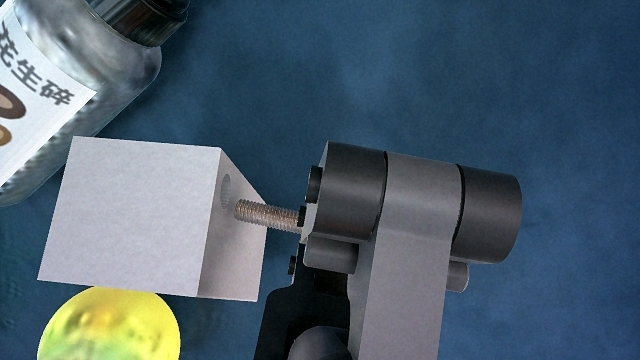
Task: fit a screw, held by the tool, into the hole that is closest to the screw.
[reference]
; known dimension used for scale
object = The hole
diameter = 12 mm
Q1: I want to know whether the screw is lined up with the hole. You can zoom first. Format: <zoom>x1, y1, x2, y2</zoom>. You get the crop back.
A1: <zoom>190, 150, 320, 280</zoom>
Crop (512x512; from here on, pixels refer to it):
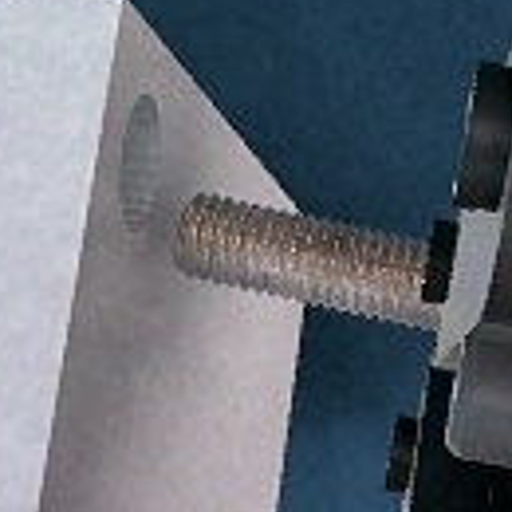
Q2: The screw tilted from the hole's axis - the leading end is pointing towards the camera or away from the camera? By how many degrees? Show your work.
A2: If it were straight, the screw would be seen about 75° from end-on
It's seen about 80° from end-on
Its rear end leans 80 - 75 = 5° away from the camera, so its leading end points towards the camera
=> towards, 5 degrees
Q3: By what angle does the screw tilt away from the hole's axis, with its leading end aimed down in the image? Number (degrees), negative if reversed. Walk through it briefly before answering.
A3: Leading end at (183, 232)
20 mm back along its center line: (403, 280)
If it were straight, that would be at (406, 252)
The difference has a component of 28.3 px down in the image
At about 11.4 px/mm, that's 28.3 / 11.4 = 2.5 mm
Its rear end leans asin(2.5 / 20) = 7° that way, so its leading end points up in the image
=> -7
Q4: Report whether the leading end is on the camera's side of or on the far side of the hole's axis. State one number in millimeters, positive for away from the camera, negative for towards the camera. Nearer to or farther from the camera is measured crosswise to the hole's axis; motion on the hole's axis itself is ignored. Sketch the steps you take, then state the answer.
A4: Leading end at (183, 232), hole at (140, 162)
Gap along the axis ≈ 3.0 mm
Pushed straight in, it lands at (150, 229)
Its miss has a component of 16.5 px away from the camera
Scale that way ≈ 3.19 px/mm
Offset = 16.5 / 3.19 = 5.2 mm
=> 5.2
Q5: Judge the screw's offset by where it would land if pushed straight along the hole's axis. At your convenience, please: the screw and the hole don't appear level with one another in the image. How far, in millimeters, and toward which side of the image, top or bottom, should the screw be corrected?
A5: Toward the top, 5.7 mm
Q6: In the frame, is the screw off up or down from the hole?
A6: down
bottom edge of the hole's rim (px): (133, 232)
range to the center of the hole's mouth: 16.4 cm
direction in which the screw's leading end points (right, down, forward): [-0.98, -0.21, 0.02]
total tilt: 8 degrees
